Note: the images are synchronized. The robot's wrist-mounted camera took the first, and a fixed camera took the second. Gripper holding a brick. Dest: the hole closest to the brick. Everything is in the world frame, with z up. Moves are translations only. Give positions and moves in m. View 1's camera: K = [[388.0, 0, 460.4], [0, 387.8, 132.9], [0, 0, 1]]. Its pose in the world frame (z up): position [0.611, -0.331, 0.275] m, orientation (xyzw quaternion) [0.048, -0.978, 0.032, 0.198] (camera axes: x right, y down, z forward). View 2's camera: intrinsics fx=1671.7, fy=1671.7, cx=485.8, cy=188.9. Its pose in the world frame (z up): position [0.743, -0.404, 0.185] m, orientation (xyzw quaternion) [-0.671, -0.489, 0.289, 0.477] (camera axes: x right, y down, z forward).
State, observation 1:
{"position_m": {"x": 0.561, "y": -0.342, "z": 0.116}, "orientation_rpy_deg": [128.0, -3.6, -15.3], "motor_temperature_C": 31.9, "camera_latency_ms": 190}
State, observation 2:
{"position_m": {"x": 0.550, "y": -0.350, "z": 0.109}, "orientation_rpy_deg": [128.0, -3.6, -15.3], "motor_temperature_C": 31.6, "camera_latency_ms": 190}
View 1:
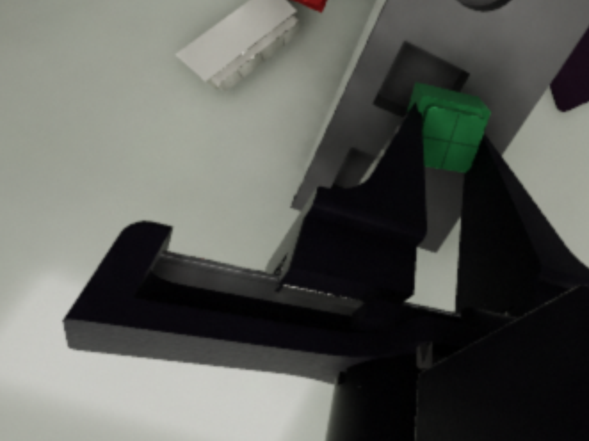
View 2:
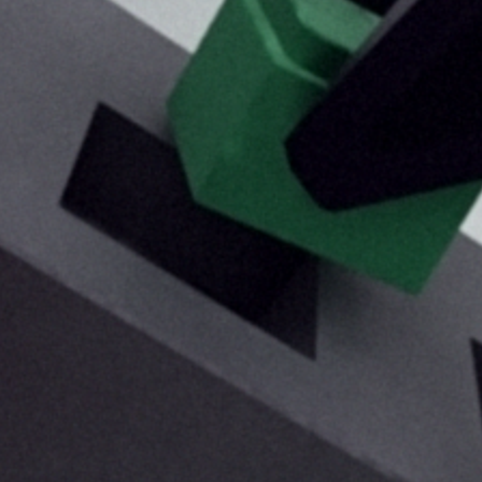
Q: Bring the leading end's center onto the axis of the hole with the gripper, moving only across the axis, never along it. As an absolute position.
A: {"x": 0.561, "y": -0.361, "z": 0.114}
